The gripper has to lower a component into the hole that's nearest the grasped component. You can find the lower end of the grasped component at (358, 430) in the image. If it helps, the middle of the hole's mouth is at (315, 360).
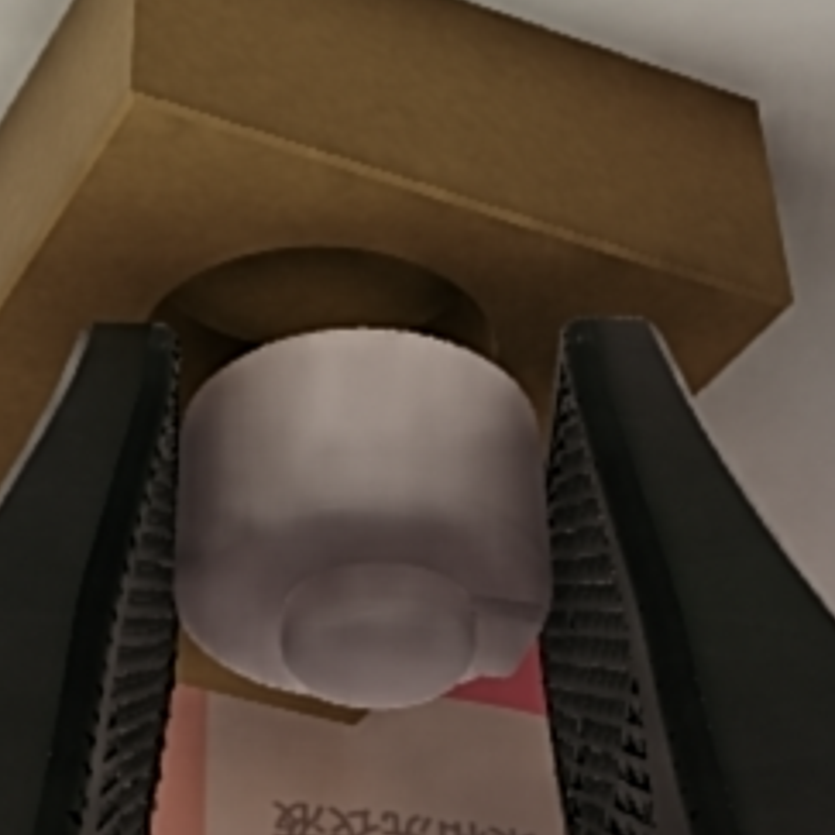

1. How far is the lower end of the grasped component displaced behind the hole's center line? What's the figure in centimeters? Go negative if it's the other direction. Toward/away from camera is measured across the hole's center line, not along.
-0.45

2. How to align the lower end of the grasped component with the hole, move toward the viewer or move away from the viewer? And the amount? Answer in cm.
away, 0.45 cm

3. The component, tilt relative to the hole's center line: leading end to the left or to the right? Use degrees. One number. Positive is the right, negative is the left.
0

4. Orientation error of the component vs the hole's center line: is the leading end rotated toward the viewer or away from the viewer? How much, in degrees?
0°

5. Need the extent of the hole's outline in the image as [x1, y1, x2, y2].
[135, 246, 496, 462]

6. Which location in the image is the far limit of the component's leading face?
(360, 529)

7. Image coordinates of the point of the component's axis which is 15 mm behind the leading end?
(363, 617)

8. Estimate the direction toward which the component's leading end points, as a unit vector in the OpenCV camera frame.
[0.02, -0.73, 0.69]

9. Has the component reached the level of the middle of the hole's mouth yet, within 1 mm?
no

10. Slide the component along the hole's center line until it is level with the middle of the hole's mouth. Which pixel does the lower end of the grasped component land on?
(355, 322)
